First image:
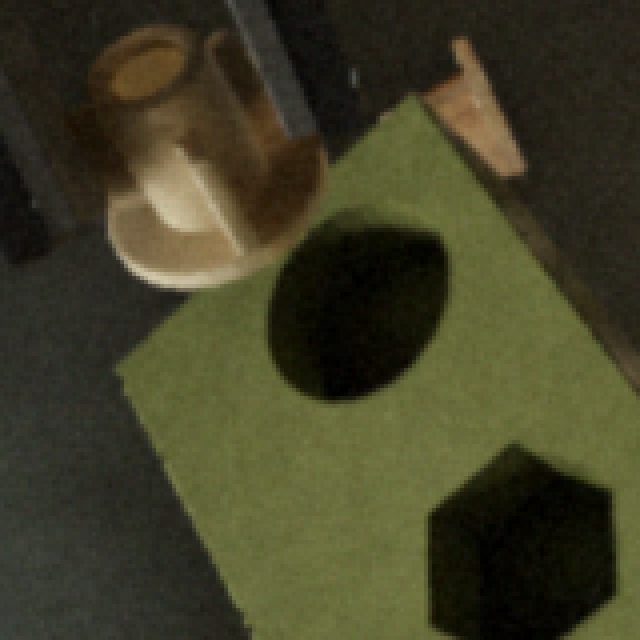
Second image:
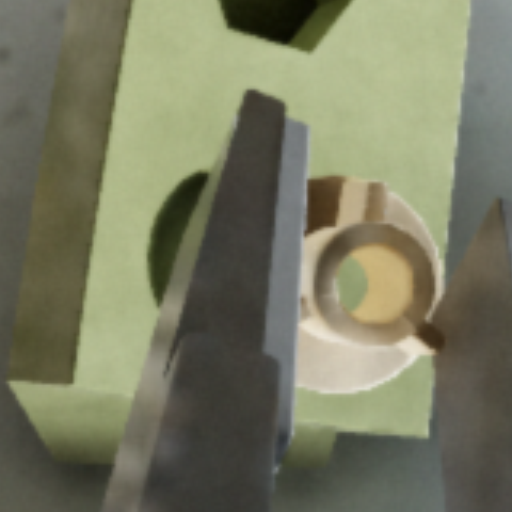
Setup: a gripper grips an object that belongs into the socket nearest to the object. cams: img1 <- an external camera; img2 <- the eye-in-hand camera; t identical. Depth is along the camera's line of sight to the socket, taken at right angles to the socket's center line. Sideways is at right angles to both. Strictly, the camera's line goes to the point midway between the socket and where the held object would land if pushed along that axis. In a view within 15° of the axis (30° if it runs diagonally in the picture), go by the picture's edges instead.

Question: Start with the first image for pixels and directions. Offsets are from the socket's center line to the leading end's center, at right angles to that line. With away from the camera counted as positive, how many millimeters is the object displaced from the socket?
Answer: 4 mm
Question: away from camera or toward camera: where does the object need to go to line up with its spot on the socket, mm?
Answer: toward camera, 4 mm
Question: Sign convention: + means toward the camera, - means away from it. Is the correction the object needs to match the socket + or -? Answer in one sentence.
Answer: The correction is +.
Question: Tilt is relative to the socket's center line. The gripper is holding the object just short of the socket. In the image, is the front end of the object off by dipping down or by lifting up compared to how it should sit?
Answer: down
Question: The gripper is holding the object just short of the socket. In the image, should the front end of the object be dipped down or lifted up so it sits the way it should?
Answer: up
